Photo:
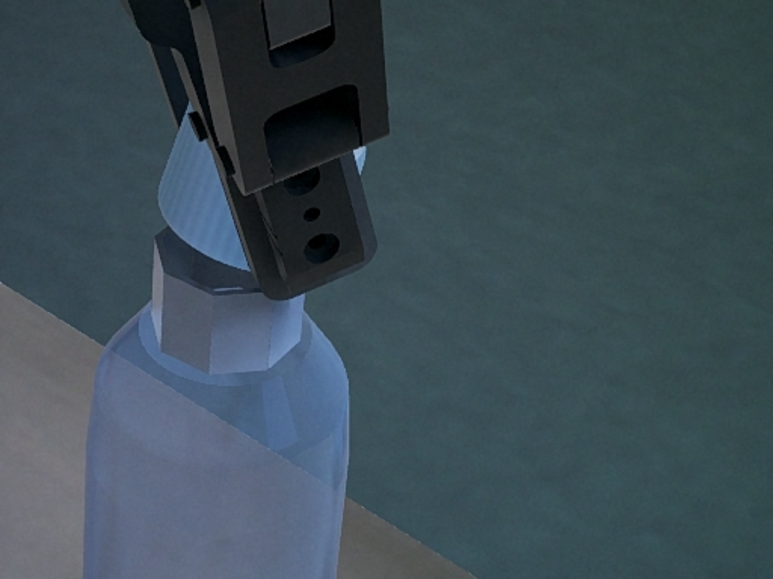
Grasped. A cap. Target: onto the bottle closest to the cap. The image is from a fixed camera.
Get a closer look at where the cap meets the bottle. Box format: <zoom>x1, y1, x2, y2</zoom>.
<zoom>100, 120, 400, 420</zoom>
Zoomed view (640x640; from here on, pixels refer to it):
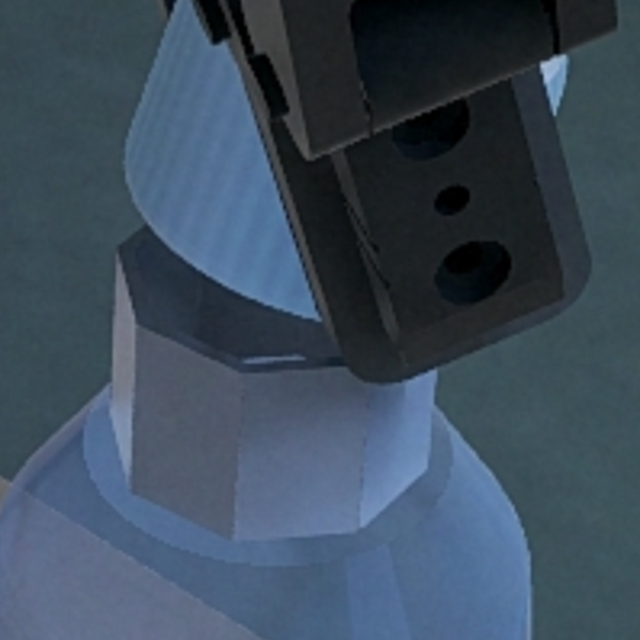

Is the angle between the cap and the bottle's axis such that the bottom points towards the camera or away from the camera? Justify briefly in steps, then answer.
If it were straight, the cap would be seen about 54° from end-on
It's seen about 59° from end-on
Its upper end leans 59 - 54 = 5° away from the camera, so its bottom points towards the camera
=> towards

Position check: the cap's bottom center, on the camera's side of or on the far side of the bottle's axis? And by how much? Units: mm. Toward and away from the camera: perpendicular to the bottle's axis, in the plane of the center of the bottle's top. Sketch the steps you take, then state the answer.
Bottom at (313, 213), bottle at (279, 274)
Gap along the axis ≈ 6.5 mm
Pushed straight on, it lands at (308, 274)
Its miss has a component of 2.6 px away from the camera
Scale that way ≈ 6.94 px/mm
Offset = 2.6 / 6.94 = 0.4 mm
=> 0.4 mm to the far side

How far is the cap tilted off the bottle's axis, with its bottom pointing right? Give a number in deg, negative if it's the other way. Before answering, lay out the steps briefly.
Bottom at (313, 213)
10 mm back along its center line: (346, 117)
If it were straight, that would be at (319, 117)
The difference has a component of 26.2 px right
At about 11.9 px/mm, that's 26.2 / 11.9 = 2.2 mm
Its upper end leans asin(2.2 / 10) = 13° that way, so its bottom points left
=> -13
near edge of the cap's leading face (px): (309, 322)
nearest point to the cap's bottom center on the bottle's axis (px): (283, 213)
